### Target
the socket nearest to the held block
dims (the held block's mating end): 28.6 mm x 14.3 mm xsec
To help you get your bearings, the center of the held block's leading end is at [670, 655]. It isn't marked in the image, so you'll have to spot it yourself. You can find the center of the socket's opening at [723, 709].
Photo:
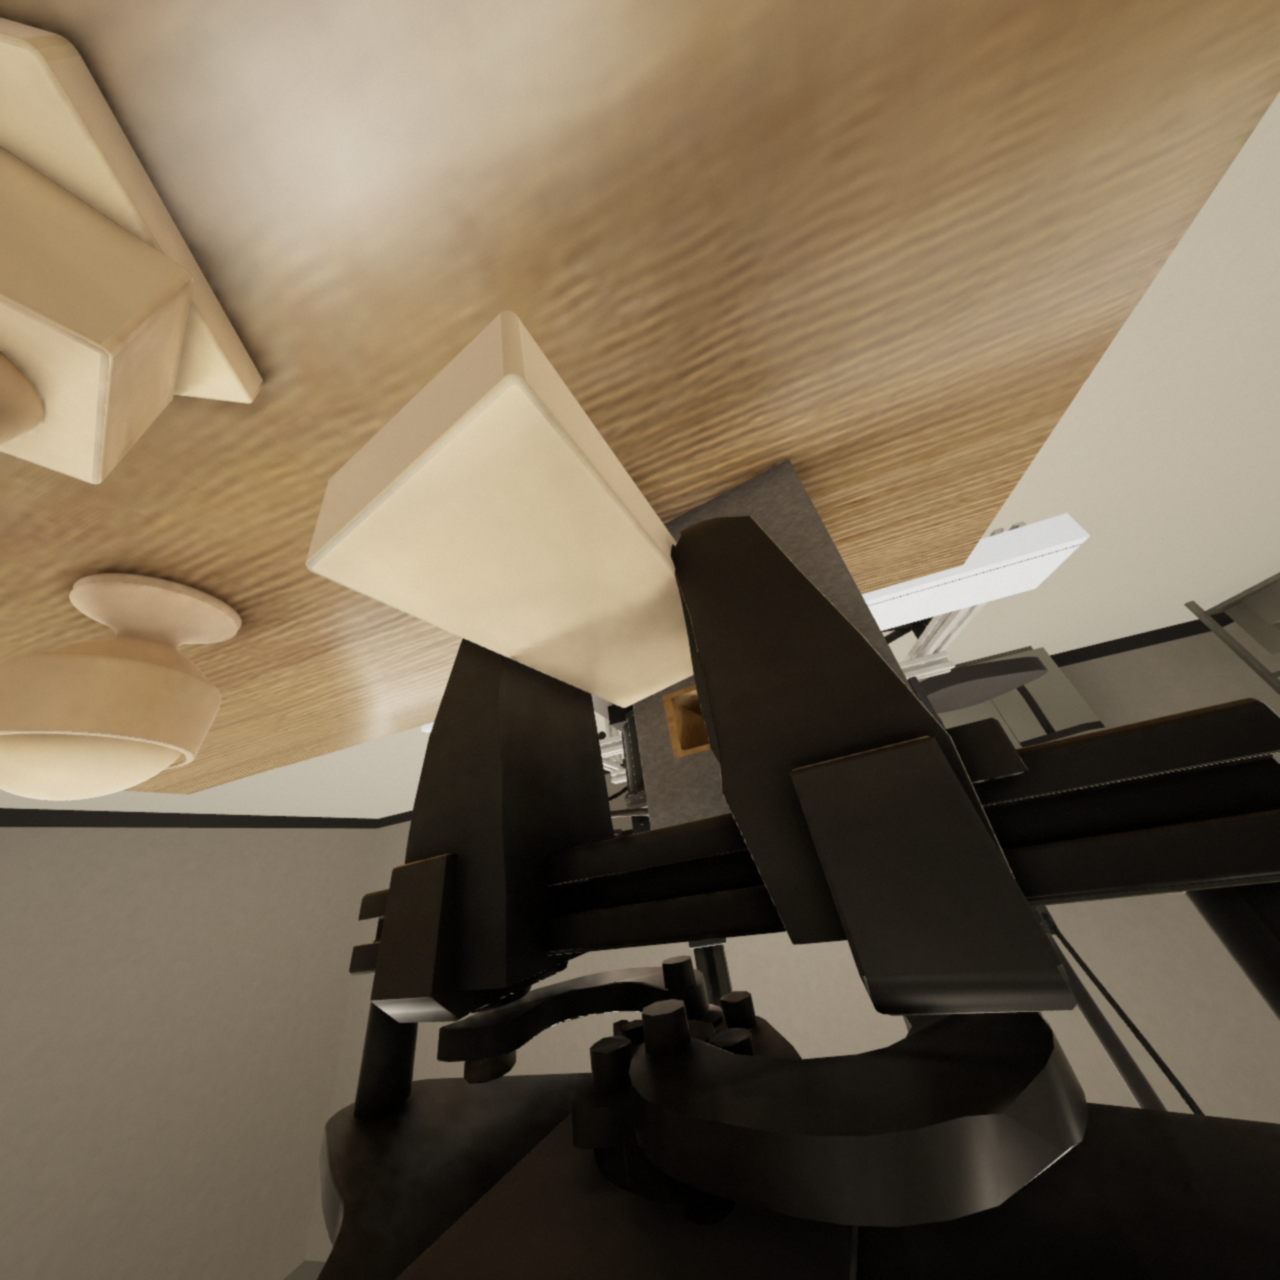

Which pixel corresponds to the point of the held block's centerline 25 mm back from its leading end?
[608, 605]
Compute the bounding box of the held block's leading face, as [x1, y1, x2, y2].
[611, 599, 742, 710]
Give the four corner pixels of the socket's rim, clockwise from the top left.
[670, 698], [767, 666], [787, 722], [681, 751]
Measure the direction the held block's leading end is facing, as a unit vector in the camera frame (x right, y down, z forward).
[0.48, 0.37, 0.80]
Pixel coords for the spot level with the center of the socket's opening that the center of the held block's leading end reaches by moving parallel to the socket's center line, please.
[722, 696]
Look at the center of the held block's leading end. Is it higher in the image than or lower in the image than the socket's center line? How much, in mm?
4.0 mm higher
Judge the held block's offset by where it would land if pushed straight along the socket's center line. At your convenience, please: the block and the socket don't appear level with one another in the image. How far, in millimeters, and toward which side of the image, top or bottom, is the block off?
Toward the top, 4.0 mm
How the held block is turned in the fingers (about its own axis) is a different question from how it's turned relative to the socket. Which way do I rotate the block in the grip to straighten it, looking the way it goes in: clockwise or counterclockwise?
clockwise
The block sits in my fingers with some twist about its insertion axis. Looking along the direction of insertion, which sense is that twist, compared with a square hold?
Counterclockwise
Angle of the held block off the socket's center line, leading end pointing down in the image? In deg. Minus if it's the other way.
0
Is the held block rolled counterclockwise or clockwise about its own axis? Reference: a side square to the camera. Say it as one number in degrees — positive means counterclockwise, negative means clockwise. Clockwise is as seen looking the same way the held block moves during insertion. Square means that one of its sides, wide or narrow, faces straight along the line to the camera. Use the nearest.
-27
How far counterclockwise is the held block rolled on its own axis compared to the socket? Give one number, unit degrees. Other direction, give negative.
8
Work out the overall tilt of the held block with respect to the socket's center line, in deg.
0
